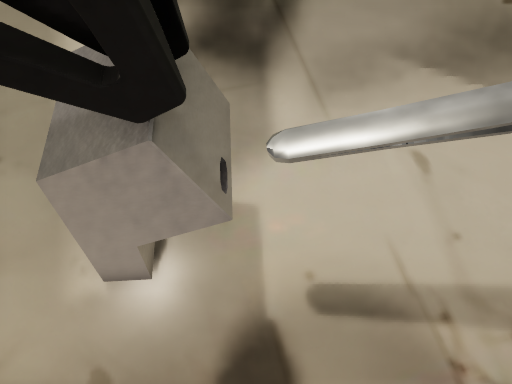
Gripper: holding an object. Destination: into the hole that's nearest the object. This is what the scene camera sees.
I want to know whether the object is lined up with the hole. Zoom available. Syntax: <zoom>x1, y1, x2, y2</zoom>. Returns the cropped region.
<zoom>160, 10, 420, 270</zoom>
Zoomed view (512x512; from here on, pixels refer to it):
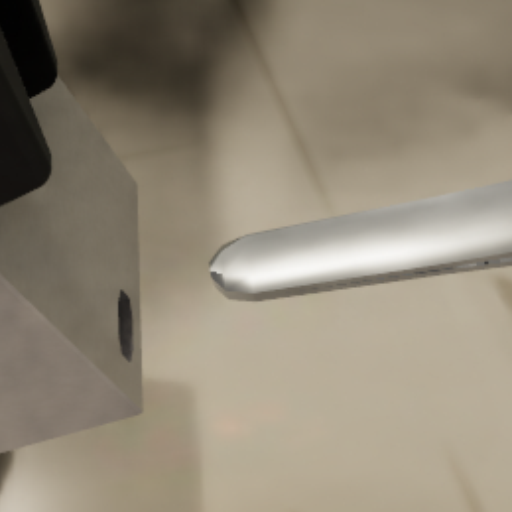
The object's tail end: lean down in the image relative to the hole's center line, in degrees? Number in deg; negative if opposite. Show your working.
Leading end at (212, 274)
30 mm back along its center line: (414, 239)
If it were straight, that would be at (408, 210)
The difference has a component of 29.0 px down in the image
At about 7.03 px/mm, that's 29.0 / 7.03 = 4.1 mm
Its tail end leans asin(4.1 / 30) = 8° that way, so its leading end points up in the image
So: 8
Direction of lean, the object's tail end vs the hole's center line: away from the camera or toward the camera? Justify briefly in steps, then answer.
If it were straight, the object would be seen about 74° from end-on
It's seen about 83° from end-on
Its tail end leans 83 - 74 = 9° away from the camera, so its leading end points toward the camera
So: away
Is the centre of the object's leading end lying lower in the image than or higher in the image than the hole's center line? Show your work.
Leading end at (212, 274), hole at (125, 325)
Gap along the axis ≈ 16.0 mm
Pushed straight in, it lands at (118, 304)
Its miss has a component of 22.1 px up in the image
Scale that way ≈ 6.41 px/mm
Offset = 22.1 / 6.41 = 3.4 mm
So: higher
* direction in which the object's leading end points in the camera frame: [-0.98, 0.16, 0.15]
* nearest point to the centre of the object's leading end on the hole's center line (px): (219, 295)
